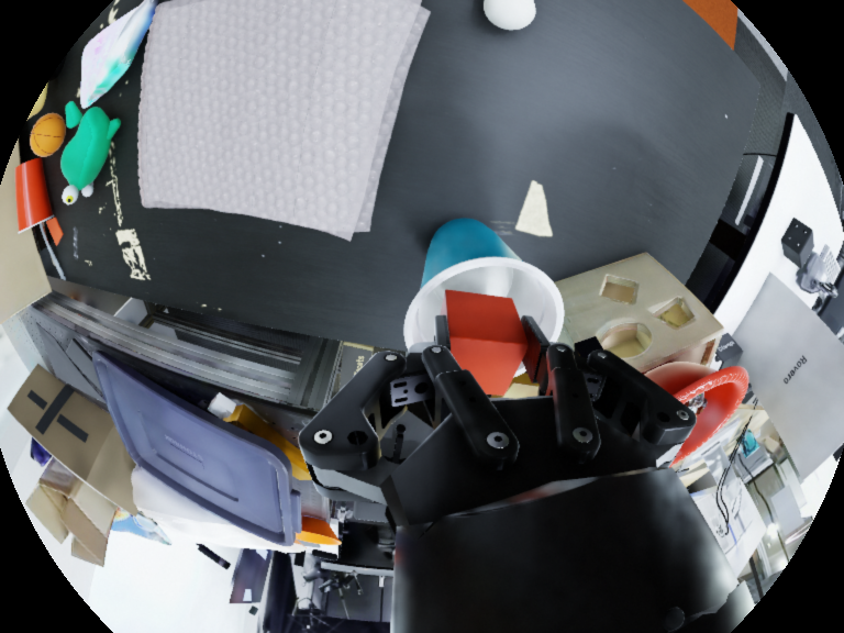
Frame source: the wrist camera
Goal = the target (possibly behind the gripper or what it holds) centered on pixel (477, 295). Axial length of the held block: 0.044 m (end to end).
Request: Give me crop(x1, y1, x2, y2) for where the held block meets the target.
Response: crop(430, 270, 550, 390)
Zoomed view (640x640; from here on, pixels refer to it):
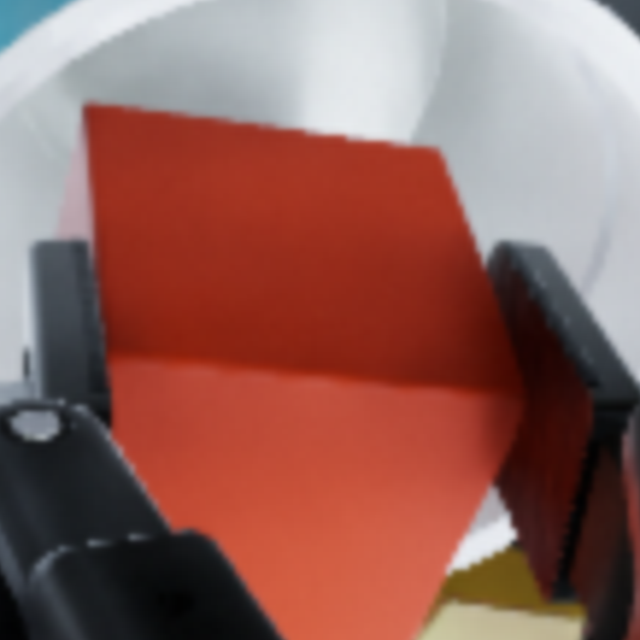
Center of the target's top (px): (256, 135)
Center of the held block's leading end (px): (225, 268)
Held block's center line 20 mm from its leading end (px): (244, 377)
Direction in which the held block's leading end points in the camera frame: [0.01, -0.61, 0.79]
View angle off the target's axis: 35°
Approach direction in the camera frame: [-0.01, -0.60, 0.80]
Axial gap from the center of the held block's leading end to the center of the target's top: 24.1 mm
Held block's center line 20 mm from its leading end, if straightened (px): (248, 376)
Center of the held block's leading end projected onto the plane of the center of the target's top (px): (200, 158)
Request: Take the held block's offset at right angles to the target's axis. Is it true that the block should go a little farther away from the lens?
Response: No
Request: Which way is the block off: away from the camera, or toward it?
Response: away
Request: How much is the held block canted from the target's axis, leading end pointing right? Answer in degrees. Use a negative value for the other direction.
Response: 1
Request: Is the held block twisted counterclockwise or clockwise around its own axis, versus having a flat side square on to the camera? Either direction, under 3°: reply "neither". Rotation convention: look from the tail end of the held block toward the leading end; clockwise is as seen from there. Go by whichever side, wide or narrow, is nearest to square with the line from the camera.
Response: Clockwise
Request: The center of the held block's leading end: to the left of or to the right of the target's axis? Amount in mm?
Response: 8.1 mm left
